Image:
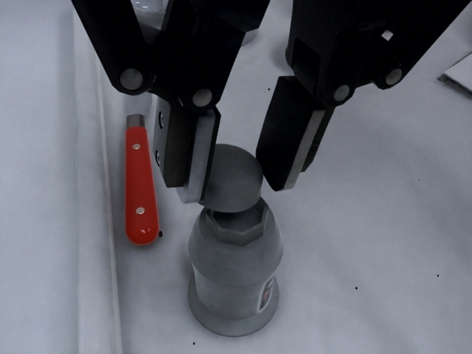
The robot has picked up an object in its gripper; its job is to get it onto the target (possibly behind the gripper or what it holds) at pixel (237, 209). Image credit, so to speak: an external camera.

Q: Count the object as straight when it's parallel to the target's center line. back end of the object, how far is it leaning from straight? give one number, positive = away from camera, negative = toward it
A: +7°
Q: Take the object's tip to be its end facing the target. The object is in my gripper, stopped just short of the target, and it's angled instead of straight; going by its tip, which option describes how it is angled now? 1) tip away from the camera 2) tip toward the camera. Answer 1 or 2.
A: 2
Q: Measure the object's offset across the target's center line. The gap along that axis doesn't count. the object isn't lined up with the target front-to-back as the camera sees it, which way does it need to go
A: forward, toward the camera
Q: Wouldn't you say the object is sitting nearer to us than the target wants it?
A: No
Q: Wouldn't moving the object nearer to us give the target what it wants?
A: Yes
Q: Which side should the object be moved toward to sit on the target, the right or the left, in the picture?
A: right
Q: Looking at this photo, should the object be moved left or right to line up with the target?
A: It should be moved right.
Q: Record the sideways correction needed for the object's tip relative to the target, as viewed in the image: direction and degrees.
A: Right, 10°
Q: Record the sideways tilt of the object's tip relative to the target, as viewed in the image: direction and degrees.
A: Left, 10°
